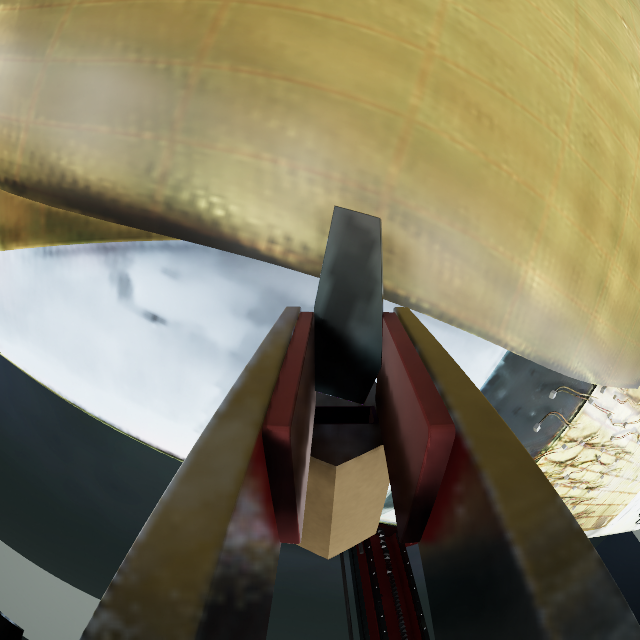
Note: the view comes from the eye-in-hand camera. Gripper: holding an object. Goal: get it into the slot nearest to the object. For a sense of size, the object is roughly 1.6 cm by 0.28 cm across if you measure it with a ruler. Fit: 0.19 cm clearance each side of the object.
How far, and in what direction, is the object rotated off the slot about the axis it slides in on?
18 degrees clockwise
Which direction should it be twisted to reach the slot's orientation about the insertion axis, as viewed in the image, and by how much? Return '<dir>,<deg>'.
counterclockwise,18
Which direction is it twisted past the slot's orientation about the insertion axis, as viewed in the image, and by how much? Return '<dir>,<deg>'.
clockwise,18
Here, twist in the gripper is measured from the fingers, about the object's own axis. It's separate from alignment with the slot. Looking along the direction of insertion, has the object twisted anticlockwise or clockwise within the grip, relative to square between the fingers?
clockwise
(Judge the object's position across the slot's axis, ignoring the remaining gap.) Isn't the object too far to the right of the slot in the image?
Yes
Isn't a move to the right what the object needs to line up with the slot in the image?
No
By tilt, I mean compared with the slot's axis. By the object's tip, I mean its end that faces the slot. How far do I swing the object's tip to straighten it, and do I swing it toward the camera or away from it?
12°, away from the camera
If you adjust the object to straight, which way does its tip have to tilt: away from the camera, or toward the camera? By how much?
Away from the camera, 12 degrees
